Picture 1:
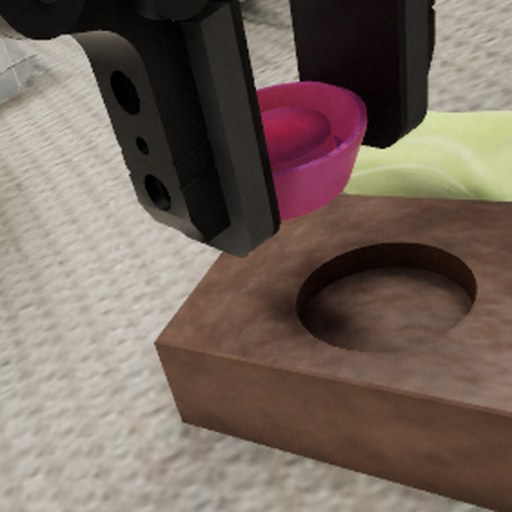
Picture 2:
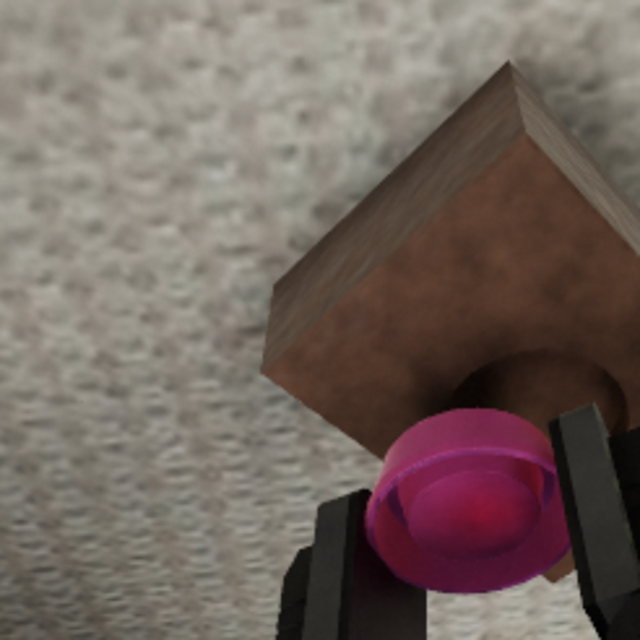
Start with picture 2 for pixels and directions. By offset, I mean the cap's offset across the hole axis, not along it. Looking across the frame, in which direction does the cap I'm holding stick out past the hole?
To the left.

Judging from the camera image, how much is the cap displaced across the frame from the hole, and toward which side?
11.1 mm toward the left

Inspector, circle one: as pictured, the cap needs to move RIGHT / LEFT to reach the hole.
Right

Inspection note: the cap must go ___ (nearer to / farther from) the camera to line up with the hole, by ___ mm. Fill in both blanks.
Farther from, 13.9 mm

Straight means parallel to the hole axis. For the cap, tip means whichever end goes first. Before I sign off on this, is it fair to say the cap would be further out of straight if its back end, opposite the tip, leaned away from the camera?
Yes
